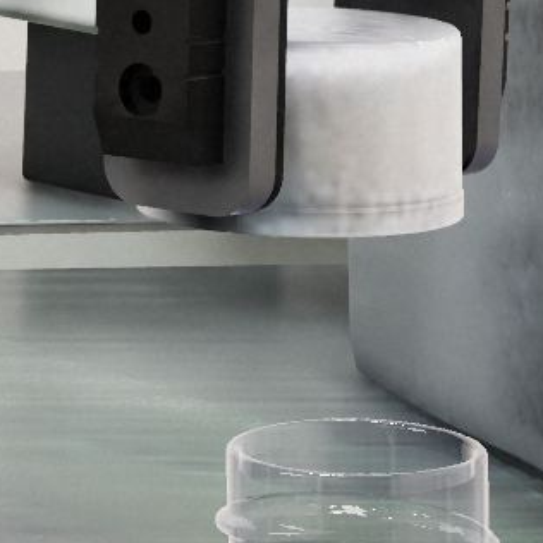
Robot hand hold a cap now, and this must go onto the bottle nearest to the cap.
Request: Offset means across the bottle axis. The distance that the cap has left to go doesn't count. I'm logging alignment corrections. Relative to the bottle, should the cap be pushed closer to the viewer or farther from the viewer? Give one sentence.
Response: It should be pushed farther from the viewer.

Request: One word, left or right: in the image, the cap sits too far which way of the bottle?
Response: left

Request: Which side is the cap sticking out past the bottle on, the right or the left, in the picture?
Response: left
